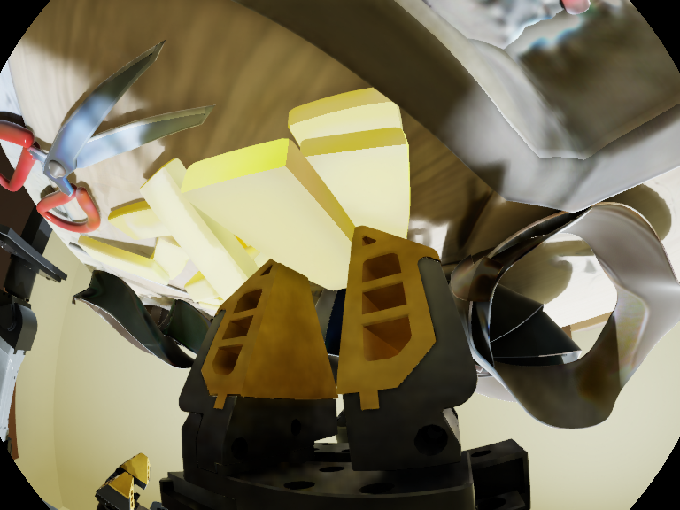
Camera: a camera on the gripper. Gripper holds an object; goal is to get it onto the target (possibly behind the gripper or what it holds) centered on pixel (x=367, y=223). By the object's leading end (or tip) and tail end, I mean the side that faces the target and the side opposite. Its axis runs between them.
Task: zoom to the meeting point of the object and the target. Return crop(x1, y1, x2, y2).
crop(120, 50, 530, 460)
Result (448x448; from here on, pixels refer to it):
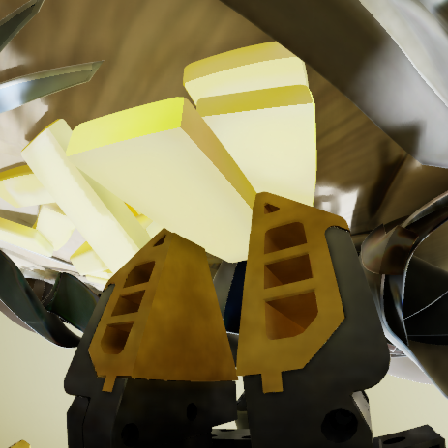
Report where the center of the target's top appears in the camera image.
(270, 190)
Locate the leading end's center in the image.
(210, 195)
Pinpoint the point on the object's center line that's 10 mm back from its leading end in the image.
(213, 223)
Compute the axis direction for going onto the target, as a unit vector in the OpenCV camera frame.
[0.04, -0.90, 0.43]
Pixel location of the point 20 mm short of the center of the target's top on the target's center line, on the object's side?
(270, 241)
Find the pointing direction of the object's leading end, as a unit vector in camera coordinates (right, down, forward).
[-0.13, -0.91, 0.40]
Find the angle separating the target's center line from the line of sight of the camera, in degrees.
58°
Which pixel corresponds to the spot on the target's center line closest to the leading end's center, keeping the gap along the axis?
(270, 207)
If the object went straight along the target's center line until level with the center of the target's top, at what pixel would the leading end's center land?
(212, 177)
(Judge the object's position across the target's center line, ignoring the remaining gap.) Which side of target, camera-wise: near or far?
Near.
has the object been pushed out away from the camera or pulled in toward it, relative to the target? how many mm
pulled in toward the camera, 6 mm
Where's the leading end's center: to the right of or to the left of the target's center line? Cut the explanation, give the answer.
Left
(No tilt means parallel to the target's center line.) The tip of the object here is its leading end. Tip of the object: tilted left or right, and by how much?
Left by 10°
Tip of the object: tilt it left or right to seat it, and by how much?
Right by 10°
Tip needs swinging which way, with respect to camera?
Away from the camera.
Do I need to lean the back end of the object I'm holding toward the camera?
Yes.
